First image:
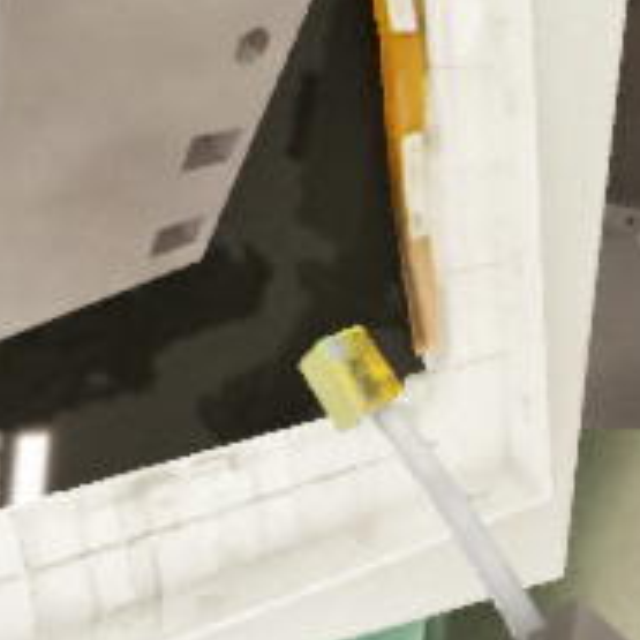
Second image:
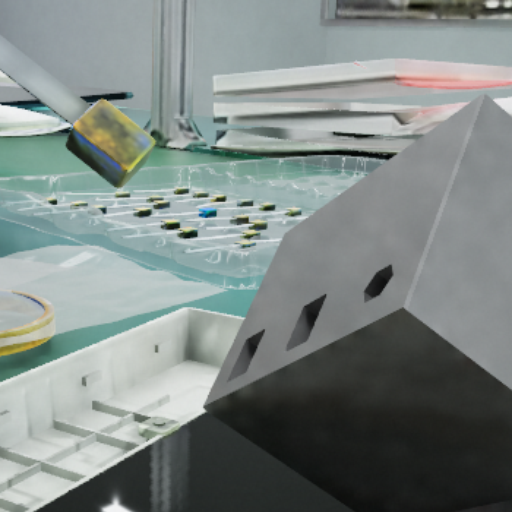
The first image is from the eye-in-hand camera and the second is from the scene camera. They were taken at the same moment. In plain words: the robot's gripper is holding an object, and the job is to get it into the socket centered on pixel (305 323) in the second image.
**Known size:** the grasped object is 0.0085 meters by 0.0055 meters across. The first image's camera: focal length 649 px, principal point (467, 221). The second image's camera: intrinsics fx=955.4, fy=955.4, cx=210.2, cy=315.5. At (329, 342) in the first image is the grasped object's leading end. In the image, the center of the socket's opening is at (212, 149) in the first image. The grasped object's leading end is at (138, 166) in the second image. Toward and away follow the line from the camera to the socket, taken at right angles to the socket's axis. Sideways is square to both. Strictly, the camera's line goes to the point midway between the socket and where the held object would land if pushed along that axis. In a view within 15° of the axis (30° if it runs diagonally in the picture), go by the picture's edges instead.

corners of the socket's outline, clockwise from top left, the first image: (192, 137), (242, 127), (229, 160), (179, 173)
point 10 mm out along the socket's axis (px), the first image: (256, 190)
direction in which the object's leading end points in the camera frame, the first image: [-0.57, -0.78, 0.25]
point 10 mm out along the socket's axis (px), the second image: (257, 287)
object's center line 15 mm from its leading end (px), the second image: (65, 106)
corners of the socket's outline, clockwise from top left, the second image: (303, 306), (327, 292), (307, 340), (283, 353)
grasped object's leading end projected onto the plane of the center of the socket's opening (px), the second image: (308, 291)
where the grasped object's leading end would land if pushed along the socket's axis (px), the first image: (158, 181)

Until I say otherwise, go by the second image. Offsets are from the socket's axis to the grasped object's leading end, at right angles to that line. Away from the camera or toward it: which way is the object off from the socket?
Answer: away

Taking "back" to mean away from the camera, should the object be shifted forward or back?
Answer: forward

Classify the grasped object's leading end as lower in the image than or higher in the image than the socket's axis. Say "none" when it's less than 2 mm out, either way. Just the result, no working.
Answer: higher

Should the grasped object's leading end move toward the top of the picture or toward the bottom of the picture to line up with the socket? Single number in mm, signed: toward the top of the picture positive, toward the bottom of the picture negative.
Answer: -4.4

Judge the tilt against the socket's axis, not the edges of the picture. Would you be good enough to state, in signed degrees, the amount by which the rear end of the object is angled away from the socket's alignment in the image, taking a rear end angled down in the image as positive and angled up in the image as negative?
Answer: -2.5°

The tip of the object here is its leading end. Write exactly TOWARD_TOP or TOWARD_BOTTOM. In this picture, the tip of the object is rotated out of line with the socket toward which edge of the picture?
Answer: TOWARD_BOTTOM

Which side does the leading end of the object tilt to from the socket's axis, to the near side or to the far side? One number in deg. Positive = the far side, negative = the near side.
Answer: -13.5

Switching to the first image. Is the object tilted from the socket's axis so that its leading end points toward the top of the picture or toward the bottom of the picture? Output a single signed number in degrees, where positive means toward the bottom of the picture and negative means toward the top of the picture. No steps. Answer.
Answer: -13.7

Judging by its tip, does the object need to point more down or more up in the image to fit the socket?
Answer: down

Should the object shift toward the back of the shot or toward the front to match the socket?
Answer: Toward the back

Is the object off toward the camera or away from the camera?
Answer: toward the camera
